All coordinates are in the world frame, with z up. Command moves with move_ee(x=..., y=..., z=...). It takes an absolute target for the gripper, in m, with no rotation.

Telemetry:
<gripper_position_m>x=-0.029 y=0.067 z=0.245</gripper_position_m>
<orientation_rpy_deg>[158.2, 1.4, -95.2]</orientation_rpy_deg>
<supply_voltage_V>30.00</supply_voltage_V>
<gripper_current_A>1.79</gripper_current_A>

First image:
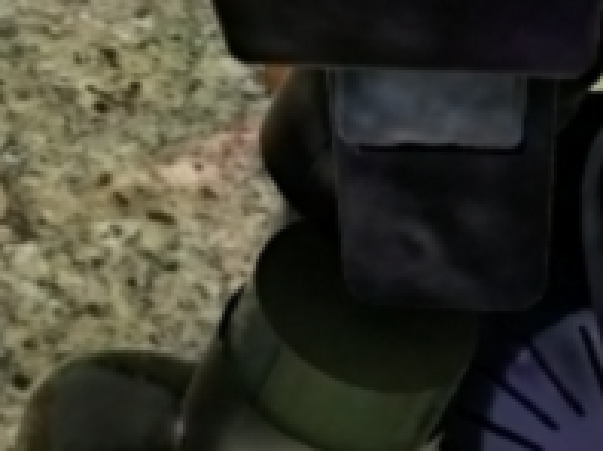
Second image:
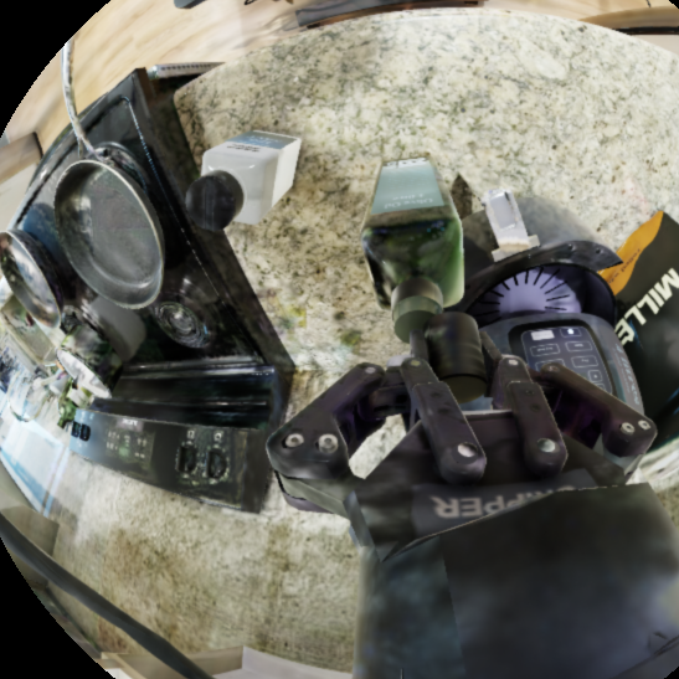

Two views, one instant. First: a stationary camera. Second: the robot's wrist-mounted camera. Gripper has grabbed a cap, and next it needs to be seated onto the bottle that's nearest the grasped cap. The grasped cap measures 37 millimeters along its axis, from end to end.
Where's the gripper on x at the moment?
-0.029
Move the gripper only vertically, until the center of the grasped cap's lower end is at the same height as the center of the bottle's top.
move_ee(x=-0.029, y=0.067, z=0.241)
